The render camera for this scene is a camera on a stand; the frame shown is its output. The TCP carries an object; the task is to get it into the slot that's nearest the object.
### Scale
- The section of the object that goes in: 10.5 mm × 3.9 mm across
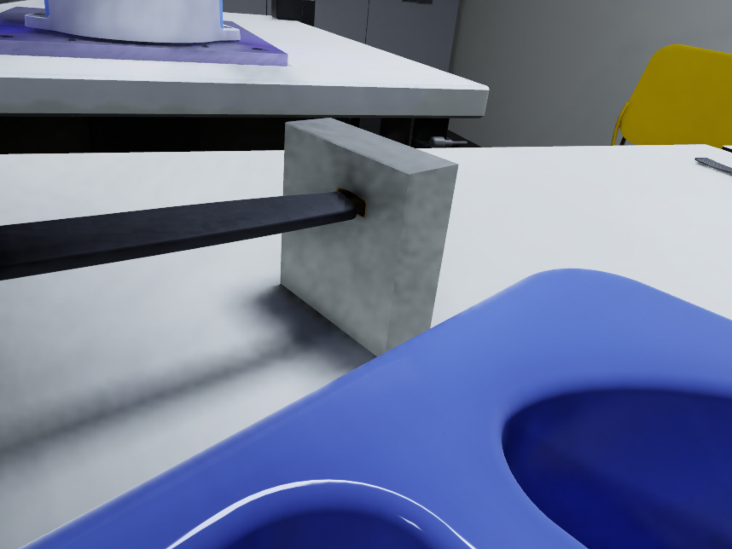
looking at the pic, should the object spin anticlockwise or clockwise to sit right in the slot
anticlockwise
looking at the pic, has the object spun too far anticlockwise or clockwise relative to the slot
clockwise
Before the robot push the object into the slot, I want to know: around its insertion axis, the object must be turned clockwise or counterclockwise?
Counterclockwise
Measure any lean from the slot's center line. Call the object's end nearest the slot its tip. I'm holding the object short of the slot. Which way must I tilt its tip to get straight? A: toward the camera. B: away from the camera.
B
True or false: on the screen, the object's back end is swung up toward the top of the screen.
True
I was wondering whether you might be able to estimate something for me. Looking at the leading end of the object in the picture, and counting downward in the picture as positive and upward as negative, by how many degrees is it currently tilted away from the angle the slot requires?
+5°
